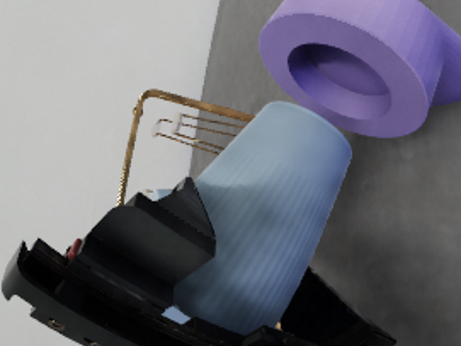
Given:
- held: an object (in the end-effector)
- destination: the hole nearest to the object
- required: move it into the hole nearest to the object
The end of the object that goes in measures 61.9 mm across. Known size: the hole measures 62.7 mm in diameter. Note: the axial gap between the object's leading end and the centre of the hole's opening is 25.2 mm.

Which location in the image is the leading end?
[307, 133]

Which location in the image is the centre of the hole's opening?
[337, 85]

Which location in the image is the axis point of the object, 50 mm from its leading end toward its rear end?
[260, 207]

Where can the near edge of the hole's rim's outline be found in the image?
[354, 55]

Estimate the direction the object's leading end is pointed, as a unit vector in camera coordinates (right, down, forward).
[0.53, -0.75, 0.39]

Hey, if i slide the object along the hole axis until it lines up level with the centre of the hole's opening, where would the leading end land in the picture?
[327, 99]

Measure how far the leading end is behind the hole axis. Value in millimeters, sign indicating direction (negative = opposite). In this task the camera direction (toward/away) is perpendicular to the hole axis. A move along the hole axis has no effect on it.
20.6

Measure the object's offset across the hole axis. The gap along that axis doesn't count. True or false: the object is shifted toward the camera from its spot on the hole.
False

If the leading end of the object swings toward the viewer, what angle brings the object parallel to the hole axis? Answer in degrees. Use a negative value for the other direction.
2.2
